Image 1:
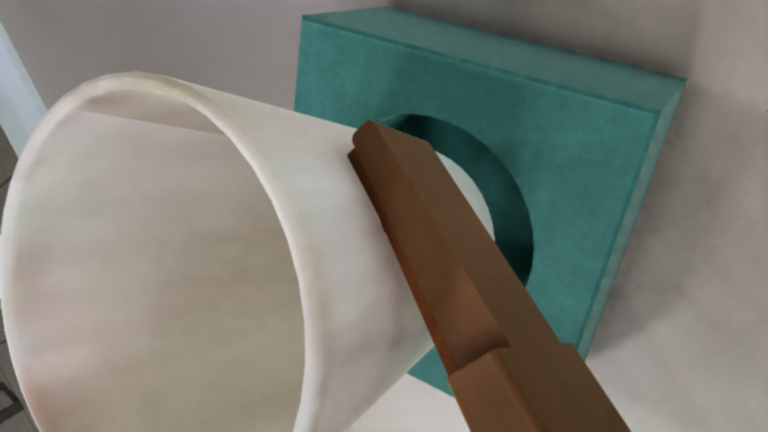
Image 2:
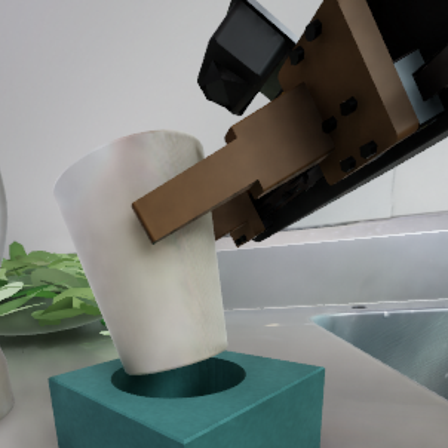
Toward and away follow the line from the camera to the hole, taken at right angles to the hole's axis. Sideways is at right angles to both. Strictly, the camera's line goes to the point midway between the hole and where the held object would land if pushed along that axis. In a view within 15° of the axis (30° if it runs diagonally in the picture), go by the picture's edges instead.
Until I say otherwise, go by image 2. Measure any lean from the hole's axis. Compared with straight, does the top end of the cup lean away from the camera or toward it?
away

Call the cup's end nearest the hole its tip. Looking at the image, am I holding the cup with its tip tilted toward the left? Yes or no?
No

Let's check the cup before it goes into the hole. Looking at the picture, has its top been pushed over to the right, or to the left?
Left

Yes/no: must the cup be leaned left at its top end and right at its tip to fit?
no
